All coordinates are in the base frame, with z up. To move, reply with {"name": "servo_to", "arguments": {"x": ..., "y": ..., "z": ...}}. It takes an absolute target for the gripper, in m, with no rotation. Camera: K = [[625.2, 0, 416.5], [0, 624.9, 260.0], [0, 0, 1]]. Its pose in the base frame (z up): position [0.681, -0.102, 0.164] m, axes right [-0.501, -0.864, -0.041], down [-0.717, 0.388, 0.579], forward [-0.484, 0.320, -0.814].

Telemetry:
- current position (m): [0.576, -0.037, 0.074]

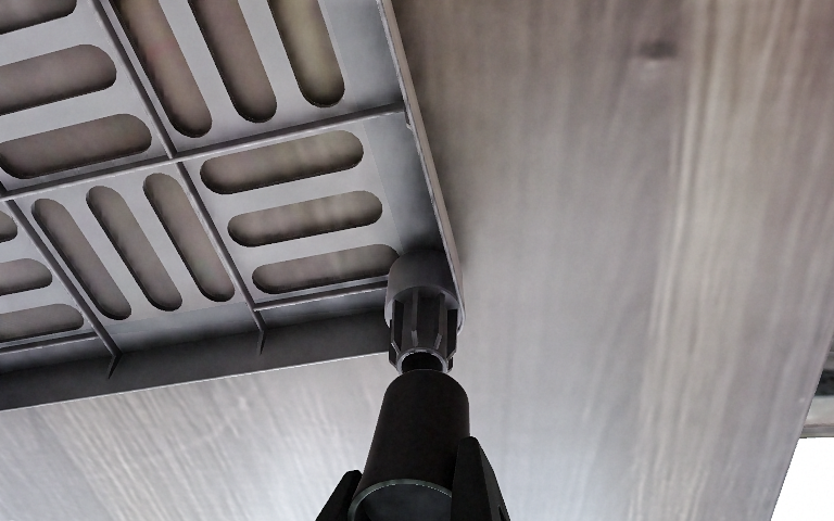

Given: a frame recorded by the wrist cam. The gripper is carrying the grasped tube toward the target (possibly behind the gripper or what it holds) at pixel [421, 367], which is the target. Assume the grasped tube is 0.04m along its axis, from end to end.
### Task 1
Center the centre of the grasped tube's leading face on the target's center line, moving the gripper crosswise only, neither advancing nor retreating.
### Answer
{"name": "servo_to", "arguments": {"x": 0.580, "y": -0.037, "z": 0.074}}
